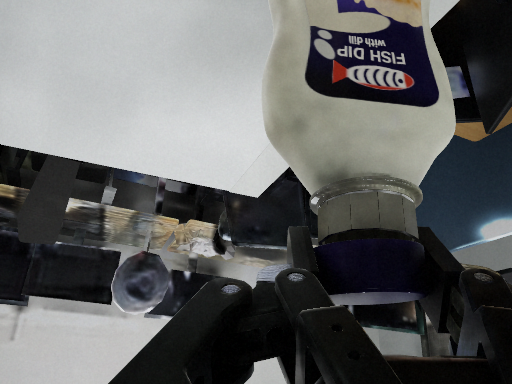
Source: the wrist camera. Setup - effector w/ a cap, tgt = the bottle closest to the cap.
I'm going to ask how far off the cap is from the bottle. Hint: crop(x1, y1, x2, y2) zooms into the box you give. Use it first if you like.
crop(270, 180, 460, 370)
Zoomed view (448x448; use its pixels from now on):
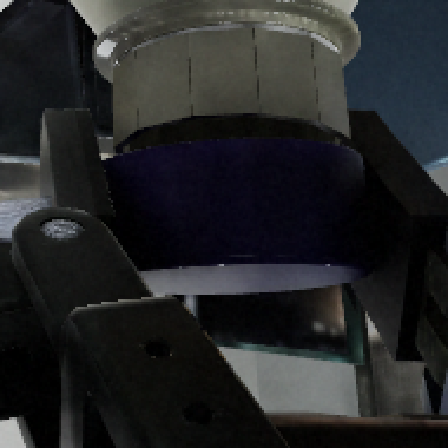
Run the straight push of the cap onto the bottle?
No. Swing the cap's tail end 5.1 degrees toward the viewer, pivoting on its leading end. Move the cap 1.8 mm to the right. Then slide it straight on.
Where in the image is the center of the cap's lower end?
[219, 167]
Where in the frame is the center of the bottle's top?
[230, 153]
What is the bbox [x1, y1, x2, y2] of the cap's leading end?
[84, 134, 362, 192]
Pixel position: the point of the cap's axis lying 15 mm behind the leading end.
[227, 268]
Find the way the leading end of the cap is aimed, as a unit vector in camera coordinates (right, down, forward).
[0.00, -0.94, 0.34]
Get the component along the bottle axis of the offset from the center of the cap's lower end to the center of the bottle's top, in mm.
2.3 mm
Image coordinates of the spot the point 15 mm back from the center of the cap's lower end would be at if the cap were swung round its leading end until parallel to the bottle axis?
[224, 266]
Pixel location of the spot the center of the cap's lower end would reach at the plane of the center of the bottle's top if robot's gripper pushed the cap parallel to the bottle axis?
[218, 152]
